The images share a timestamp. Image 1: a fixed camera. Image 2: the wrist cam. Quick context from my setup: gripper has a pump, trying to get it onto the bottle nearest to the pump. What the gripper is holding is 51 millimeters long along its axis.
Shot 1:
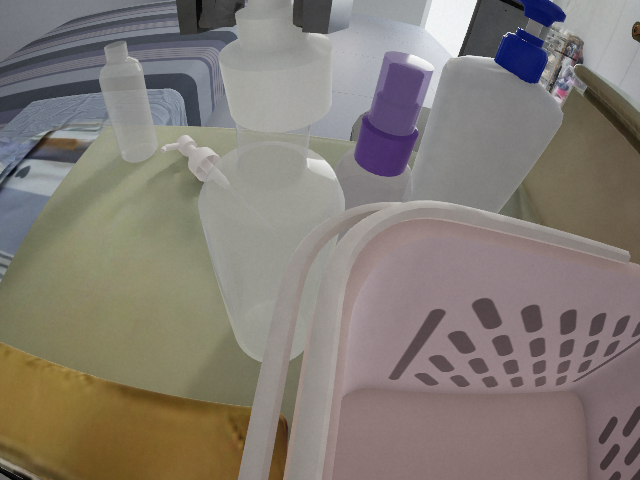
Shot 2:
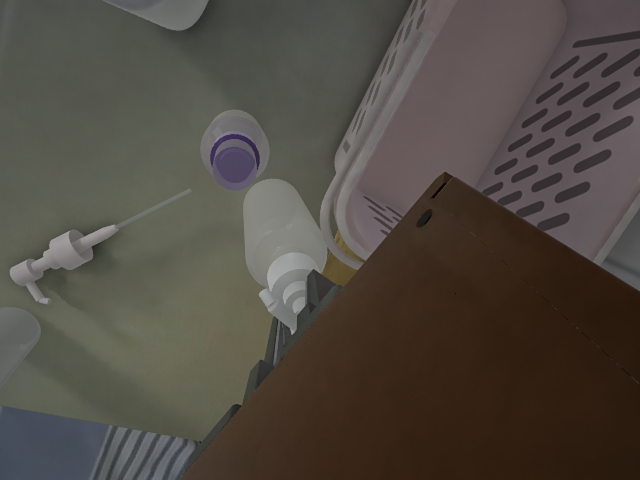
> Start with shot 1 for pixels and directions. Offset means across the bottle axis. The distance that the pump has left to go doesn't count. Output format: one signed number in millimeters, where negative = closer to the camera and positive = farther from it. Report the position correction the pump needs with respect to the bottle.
-1
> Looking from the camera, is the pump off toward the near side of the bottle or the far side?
Far side
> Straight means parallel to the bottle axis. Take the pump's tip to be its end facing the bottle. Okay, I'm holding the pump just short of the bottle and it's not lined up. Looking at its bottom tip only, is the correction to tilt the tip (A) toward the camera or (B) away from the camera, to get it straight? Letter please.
A
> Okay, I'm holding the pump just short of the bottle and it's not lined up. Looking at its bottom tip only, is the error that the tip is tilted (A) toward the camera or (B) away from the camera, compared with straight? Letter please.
B
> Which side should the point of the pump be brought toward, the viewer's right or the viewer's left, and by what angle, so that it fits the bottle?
The viewer's left, 6°
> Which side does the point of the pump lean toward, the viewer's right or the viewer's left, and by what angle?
The viewer's right, 6°
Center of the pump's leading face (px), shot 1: [280, 103]
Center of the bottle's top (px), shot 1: [272, 163]
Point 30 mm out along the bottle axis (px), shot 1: [276, 61]
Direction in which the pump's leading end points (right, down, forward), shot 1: [-0.01, 0.56, 0.83]
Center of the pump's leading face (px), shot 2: [292, 274]
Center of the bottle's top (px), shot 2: [289, 263]
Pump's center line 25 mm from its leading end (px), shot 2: [301, 303]
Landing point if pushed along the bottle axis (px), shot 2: [288, 260]
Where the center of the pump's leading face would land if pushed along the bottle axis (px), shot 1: [277, 161]
